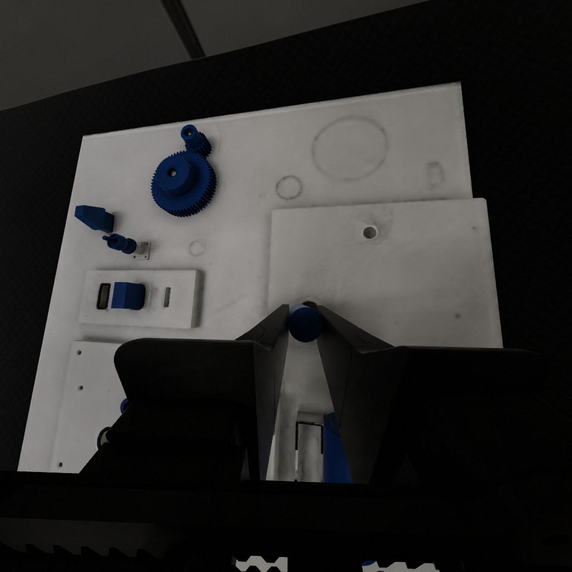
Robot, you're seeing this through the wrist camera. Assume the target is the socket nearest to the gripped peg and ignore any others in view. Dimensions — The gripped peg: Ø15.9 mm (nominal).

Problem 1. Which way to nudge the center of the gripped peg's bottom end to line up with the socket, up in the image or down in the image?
up

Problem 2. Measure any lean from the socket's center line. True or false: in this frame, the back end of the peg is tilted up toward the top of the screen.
False

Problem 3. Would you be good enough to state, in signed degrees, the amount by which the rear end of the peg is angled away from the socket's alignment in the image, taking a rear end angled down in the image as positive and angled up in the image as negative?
+4°

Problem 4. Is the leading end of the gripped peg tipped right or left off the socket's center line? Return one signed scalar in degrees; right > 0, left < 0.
-8

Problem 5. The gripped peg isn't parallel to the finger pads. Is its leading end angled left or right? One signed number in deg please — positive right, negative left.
0

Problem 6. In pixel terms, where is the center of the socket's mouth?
[308, 312]

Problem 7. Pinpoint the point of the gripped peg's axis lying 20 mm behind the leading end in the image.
[301, 318]

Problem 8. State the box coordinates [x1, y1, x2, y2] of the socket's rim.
[296, 300, 320, 324]

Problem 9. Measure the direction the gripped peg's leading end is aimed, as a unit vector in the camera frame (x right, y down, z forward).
[0.01, 0.06, 1.00]

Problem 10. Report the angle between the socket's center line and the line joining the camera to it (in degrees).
2

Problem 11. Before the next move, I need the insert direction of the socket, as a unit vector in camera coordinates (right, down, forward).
[0.16, 0.13, 0.98]

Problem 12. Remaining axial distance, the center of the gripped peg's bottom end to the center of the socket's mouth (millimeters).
Can't tell exactly when looking along the axis: about 0 to 8 mm. A side view would settle it.

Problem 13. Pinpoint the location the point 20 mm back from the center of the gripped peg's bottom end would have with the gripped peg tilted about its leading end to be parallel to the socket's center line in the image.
[296, 315]

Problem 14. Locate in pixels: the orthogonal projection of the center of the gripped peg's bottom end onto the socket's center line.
[308, 312]

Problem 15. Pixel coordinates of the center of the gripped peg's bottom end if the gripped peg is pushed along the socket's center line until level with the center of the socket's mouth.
[299, 315]

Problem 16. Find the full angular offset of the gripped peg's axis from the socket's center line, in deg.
9
